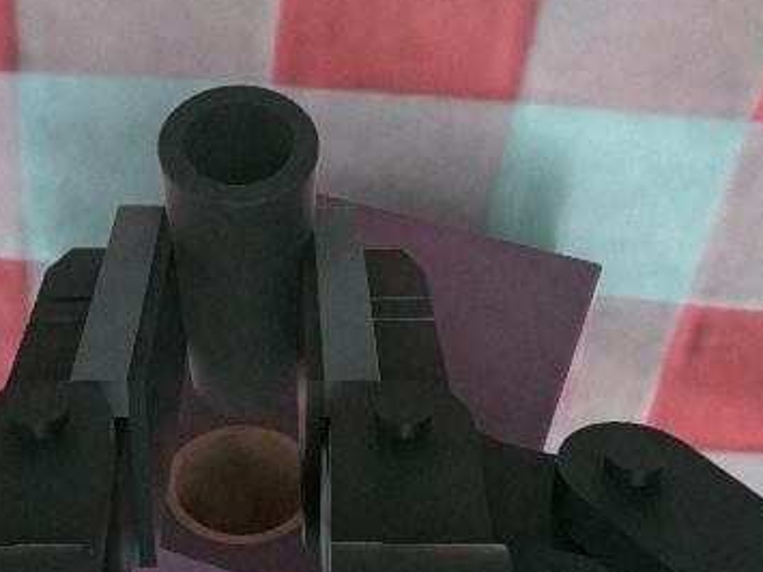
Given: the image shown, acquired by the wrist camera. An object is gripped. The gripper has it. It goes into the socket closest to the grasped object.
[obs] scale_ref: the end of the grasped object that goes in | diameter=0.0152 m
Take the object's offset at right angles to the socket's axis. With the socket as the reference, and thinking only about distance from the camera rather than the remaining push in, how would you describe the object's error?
Further from the camera than the target

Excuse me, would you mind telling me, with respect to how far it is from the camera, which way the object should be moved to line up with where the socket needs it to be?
Nearer the camera

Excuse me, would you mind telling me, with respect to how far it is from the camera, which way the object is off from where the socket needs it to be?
Too far from the camera

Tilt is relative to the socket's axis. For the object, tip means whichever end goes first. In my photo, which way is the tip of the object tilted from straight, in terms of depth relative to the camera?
Away from the camera
